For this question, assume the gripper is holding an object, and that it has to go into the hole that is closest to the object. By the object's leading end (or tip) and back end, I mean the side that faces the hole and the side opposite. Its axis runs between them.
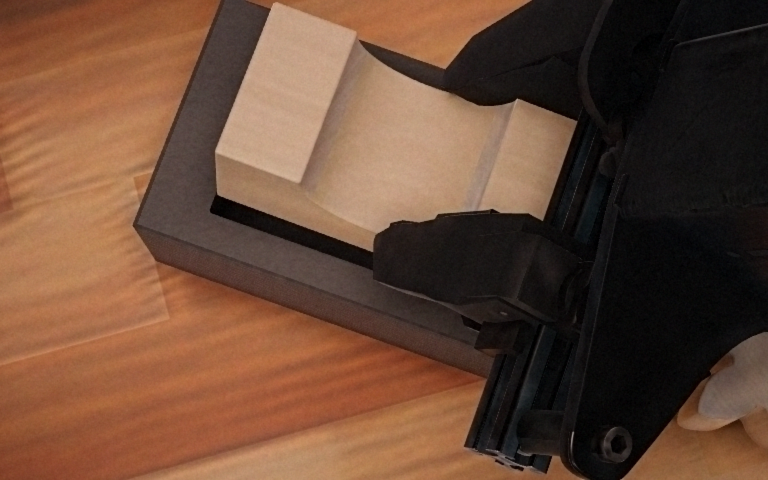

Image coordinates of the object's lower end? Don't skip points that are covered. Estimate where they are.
(396,180)
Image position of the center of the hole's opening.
(397,188)
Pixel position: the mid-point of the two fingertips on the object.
(459,184)
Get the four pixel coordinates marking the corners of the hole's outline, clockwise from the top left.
(269,55), (585,165), (529,325), (208,212)
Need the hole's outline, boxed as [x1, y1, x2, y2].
[208, 55, 585, 325]
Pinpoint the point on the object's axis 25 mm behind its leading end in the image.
(408,143)
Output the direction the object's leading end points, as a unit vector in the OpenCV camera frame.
[-0.08, 0.22, 0.97]
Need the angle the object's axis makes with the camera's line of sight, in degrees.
16°
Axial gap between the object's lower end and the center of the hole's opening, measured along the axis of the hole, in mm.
Can't tell exactly when looking along the axis: probably 0 to 27 mm. A side view would settle it.
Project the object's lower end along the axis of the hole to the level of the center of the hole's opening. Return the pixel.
(395,188)
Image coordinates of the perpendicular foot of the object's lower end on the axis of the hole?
(397,181)
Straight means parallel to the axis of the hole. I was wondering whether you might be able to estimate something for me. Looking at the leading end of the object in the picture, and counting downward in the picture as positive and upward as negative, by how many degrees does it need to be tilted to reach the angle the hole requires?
-2°
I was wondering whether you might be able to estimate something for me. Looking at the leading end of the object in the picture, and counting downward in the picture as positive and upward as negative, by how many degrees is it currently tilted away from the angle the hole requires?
+2°
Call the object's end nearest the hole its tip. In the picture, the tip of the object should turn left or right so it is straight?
right
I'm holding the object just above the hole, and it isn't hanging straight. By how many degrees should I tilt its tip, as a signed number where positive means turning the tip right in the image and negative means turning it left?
4°
